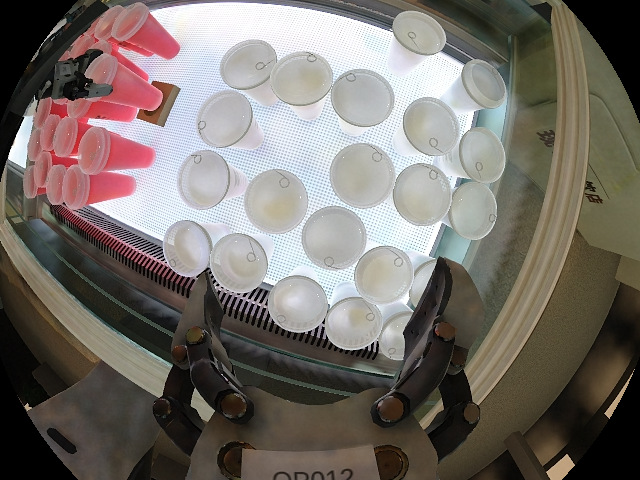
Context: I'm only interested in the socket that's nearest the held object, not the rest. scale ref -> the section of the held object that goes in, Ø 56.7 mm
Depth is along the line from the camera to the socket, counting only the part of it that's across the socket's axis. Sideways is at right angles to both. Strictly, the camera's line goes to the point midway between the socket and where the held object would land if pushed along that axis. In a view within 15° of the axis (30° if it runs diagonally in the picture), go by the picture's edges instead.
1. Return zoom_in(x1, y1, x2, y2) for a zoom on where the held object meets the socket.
zoom_in(60, 40, 170, 150)
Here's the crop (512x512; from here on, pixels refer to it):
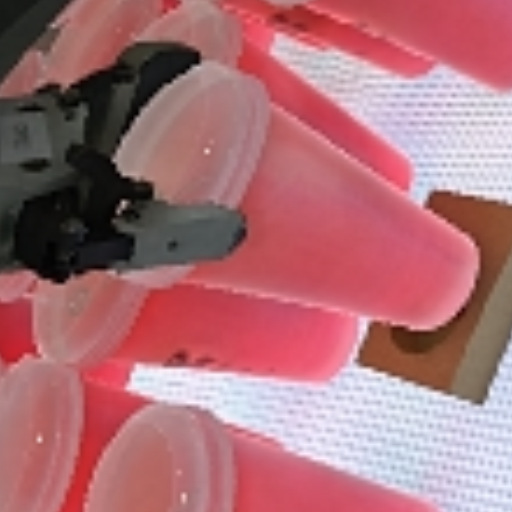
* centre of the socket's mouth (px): [429, 301]
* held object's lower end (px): [441, 282]
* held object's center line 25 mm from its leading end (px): [411, 269]
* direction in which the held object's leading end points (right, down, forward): [0.04, -0.20, 0.98]
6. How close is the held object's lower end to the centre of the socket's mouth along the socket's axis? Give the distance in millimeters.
Unclear from this far: roughly 0 to 27 mm. A closer look would settle it.
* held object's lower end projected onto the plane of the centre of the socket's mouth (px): [444, 284]
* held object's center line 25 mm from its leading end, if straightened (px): [412, 269]
